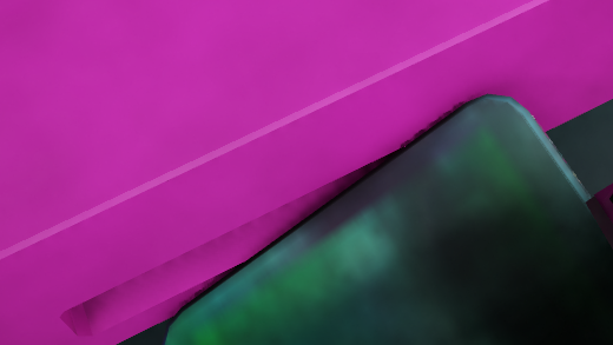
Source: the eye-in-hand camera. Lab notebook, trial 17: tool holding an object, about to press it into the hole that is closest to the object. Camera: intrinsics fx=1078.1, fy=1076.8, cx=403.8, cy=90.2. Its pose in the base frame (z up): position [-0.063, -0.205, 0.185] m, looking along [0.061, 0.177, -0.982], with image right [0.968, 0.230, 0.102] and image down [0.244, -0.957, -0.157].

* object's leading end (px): (329, 210)
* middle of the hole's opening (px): (284, 223)
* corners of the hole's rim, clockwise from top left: (57, 315), (483, 108), (486, 142), (82, 341)
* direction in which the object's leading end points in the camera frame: [-0.50, -0.76, 0.41]

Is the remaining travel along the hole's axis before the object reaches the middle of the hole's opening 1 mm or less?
yes
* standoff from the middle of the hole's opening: 0.5 mm
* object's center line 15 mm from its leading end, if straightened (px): (386, 319)
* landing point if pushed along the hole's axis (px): (328, 207)

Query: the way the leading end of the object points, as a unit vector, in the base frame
[-0.64, 0.69, -0.34]

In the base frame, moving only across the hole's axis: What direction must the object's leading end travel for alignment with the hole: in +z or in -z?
+z

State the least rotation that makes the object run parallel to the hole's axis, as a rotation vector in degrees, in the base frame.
[-6, -7, -3]

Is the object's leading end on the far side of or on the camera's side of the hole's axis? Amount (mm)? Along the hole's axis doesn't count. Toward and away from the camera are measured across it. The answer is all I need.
far side, 1.2 mm

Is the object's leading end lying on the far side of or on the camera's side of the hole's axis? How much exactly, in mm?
far side, 1.2 mm

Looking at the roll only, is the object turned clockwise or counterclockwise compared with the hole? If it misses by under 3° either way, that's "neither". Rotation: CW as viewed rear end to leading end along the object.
counterclockwise

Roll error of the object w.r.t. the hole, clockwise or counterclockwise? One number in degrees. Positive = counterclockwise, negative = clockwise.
19.1

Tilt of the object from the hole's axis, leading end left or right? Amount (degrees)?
left, 2.7°

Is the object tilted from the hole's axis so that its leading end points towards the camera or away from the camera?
towards
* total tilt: 9.2°
